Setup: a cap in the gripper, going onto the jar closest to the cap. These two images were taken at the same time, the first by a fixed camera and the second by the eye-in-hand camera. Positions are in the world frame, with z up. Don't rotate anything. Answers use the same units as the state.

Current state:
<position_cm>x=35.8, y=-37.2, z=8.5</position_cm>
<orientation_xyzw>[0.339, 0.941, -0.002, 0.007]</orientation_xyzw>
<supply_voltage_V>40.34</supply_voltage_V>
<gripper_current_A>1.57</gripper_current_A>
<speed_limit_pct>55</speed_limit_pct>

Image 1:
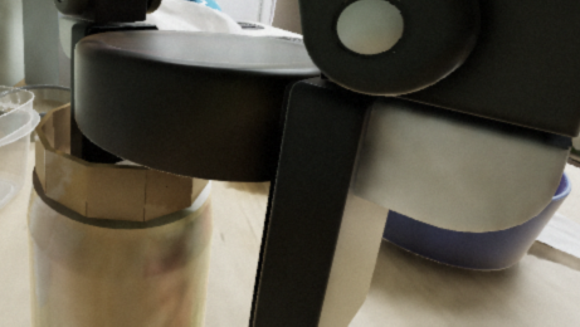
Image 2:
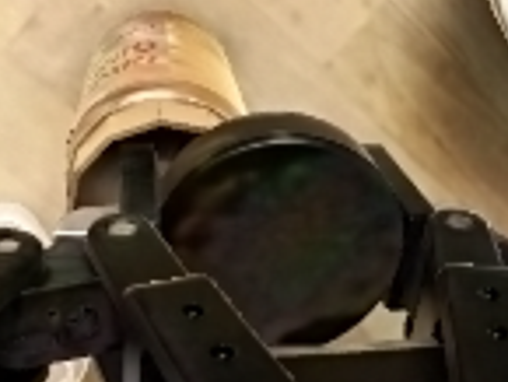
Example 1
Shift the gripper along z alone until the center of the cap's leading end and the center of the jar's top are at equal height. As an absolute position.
x=35.8, y=-37.2, z=7.7
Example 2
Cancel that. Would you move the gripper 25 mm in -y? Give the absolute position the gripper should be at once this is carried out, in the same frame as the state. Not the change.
x=35.8, y=-39.7, z=8.5
